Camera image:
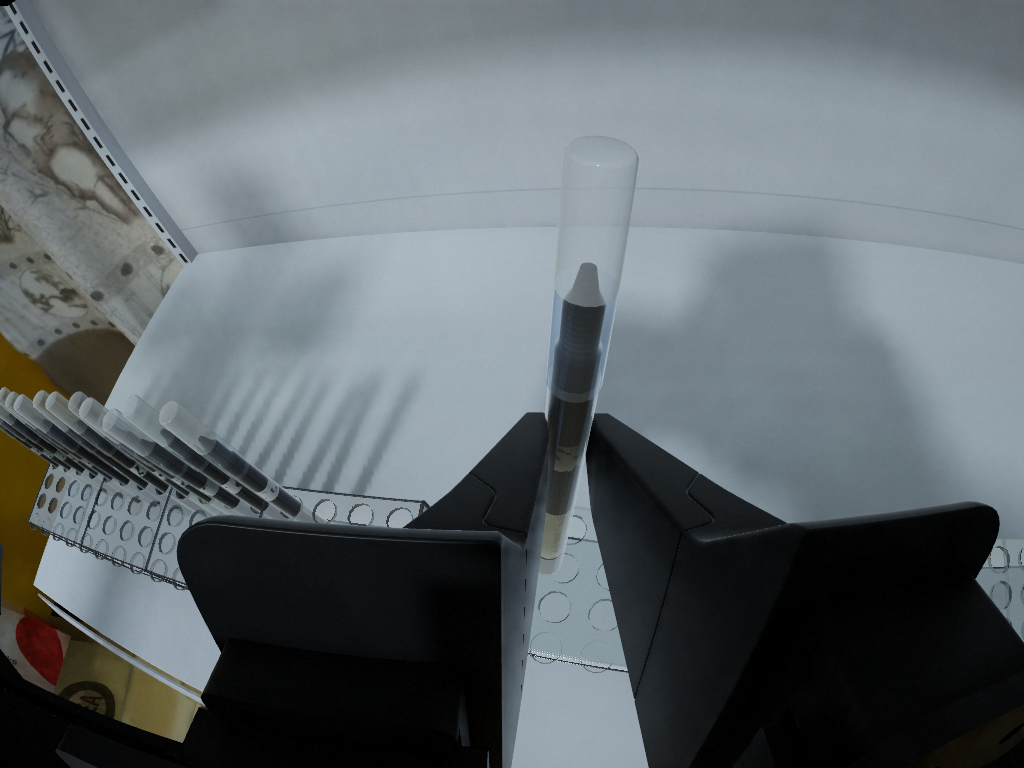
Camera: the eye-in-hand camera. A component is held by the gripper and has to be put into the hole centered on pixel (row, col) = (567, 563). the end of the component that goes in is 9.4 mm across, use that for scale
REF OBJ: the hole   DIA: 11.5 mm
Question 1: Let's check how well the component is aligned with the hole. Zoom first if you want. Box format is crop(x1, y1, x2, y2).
crop(470, 510, 600, 640)
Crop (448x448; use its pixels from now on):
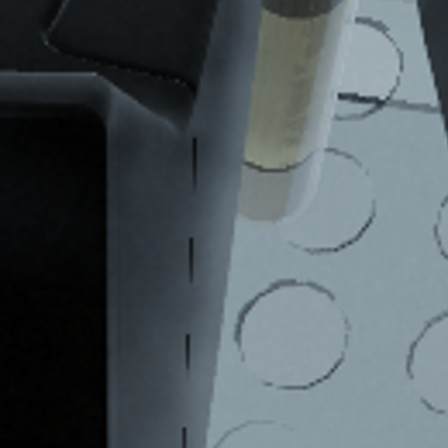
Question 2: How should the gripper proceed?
Swing the component's tail end 12 degrees left and 8 degrees down in the image, pivoting on its lower end. Move the component 2 mm right and 6 mm up in the image. Then guide it straight in.
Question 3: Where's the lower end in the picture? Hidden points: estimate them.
(264, 180)
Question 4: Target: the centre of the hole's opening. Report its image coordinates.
(320, 198)
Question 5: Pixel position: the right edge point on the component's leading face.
(316, 180)
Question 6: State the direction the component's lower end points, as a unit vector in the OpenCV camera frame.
[0.00, 0.66, 0.75]
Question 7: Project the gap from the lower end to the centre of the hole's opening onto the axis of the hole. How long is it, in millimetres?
Hard to tell from nearly end-on: probably 22 to 43 mm. A look from the side would help.
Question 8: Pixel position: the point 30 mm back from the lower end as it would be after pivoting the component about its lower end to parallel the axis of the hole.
(208, 88)
